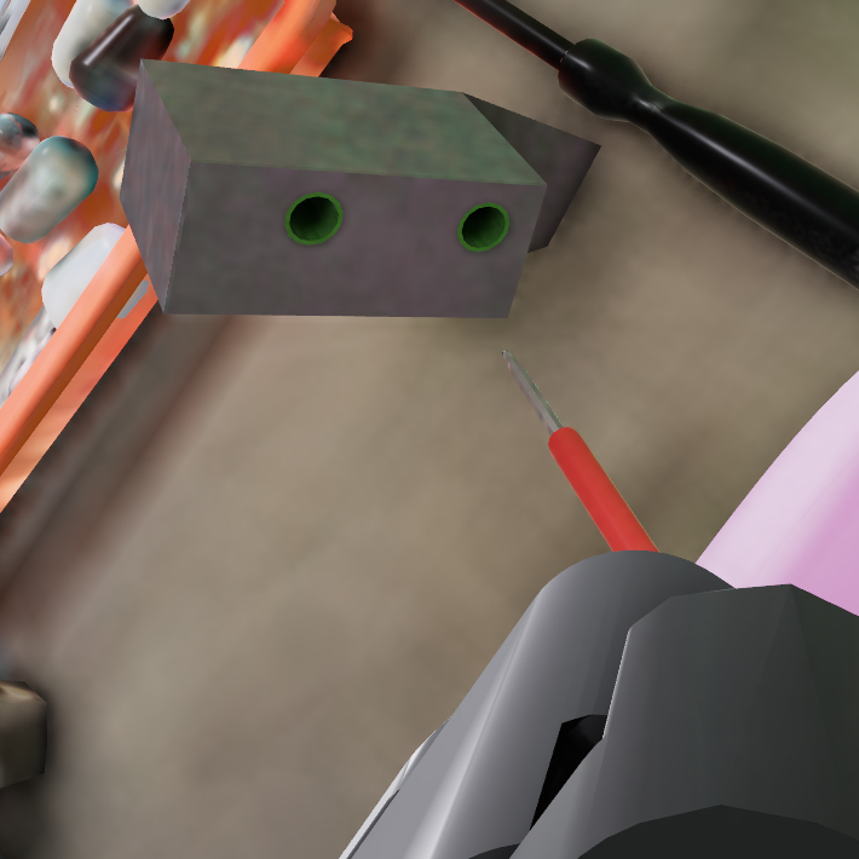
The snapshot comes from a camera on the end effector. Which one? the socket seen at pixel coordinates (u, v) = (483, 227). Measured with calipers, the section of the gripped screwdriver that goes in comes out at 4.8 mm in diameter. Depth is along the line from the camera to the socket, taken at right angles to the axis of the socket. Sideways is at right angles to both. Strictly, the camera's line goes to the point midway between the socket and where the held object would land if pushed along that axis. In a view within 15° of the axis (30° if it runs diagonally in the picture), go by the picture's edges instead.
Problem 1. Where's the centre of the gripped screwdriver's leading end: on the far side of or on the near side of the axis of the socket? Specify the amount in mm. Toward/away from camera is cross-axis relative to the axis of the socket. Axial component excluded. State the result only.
8.3 mm to the far side
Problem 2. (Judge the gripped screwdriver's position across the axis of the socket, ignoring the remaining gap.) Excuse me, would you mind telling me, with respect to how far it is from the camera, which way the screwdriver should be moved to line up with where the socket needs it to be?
Nearer the camera
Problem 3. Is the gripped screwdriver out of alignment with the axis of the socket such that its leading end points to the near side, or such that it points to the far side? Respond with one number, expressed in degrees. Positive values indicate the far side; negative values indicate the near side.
1.6
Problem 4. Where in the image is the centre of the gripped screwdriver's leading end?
(505, 352)
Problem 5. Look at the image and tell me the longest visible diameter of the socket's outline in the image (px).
47
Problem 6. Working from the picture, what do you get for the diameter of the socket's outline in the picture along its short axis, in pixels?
37
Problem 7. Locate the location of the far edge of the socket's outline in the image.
(494, 242)
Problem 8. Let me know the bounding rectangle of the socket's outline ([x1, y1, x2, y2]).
[461, 206, 505, 248]
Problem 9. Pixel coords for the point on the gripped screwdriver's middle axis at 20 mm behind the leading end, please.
(557, 431)
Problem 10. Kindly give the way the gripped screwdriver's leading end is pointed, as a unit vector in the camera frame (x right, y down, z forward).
[-0.38, -0.49, 0.78]
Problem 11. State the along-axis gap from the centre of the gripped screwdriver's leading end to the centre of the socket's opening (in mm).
16.8
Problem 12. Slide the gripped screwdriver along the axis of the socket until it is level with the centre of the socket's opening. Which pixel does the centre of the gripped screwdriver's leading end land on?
(463, 294)
